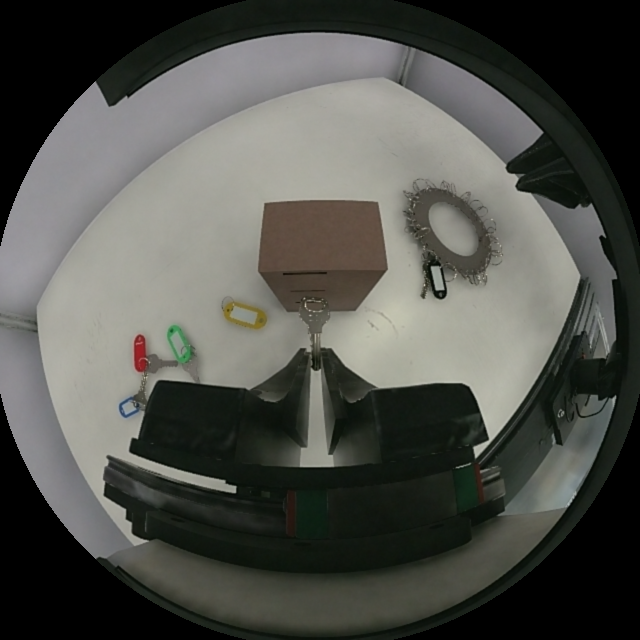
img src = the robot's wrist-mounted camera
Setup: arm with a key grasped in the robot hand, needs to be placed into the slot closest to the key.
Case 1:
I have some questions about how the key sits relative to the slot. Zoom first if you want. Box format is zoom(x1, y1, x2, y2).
zoom(260, 280, 380, 400)
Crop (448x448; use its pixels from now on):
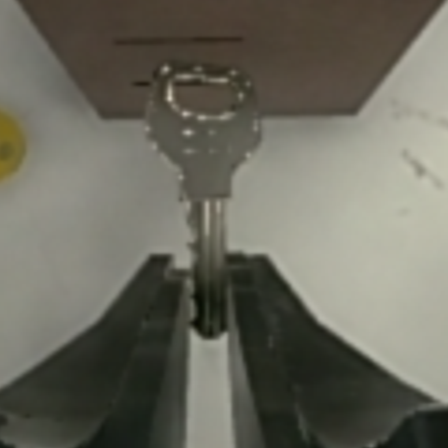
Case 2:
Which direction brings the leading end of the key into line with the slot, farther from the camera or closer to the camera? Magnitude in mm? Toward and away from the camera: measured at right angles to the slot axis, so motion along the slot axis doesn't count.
Can't tell exactly from this view: probably between 6.0 mm closer and 5.0 mm farther. I'd look again from closer, or from another side.
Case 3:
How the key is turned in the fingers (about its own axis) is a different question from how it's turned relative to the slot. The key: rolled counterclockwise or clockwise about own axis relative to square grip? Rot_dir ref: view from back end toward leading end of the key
clockwise
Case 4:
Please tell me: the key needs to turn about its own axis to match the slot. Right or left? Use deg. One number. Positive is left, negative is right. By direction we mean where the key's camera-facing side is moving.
27
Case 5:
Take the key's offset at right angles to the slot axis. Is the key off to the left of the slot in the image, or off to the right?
It's off to the right.
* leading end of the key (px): (204, 65)
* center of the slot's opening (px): (177, 40)
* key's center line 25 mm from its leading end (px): (205, 197)
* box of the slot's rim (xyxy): [110, 36, 244, 44]
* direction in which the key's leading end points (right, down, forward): [-0.01, -0.99, 0.15]
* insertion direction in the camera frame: [-0.02, -0.99, 0.16]
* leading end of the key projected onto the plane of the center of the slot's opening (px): (203, 39)
